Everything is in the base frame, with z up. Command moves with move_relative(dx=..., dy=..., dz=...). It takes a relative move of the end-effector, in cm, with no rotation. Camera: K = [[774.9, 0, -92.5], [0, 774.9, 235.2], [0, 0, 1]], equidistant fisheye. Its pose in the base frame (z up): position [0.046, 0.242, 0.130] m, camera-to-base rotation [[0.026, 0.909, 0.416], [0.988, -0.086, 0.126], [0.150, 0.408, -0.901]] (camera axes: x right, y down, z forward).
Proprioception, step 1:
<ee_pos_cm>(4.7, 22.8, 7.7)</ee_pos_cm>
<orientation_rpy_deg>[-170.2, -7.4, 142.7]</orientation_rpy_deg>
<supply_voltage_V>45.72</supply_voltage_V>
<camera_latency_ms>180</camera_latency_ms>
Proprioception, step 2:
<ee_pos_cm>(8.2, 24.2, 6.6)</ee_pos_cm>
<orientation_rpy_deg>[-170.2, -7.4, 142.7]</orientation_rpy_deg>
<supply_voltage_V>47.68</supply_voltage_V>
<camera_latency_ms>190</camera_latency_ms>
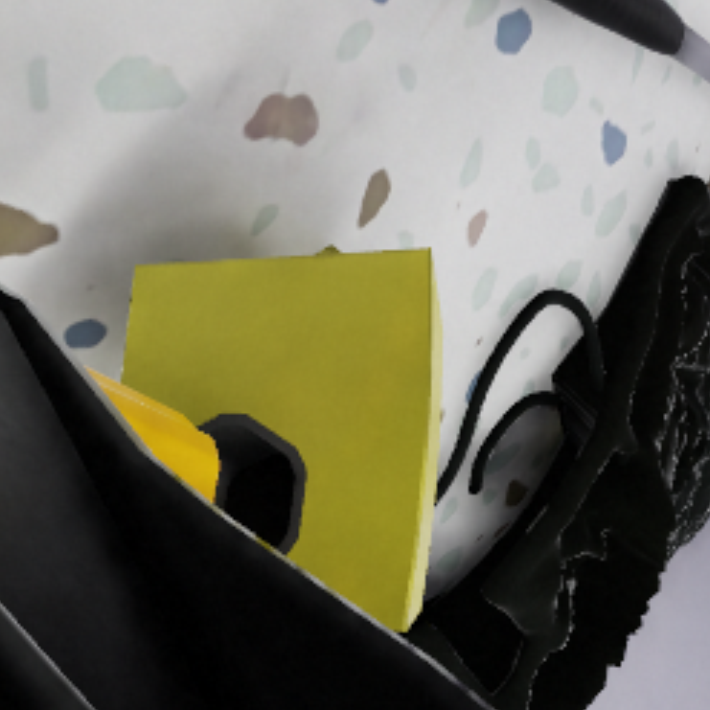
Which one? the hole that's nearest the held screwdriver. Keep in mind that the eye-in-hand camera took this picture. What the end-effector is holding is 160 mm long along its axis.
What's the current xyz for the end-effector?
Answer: (8.2, 24.2, 6.6)
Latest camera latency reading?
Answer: 190 ms
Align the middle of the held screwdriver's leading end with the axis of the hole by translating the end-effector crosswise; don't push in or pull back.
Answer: move_relative(dx=0.0, dy=0.1, dz=0.2)
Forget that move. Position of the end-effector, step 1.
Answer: (4.7, 22.8, 7.7)
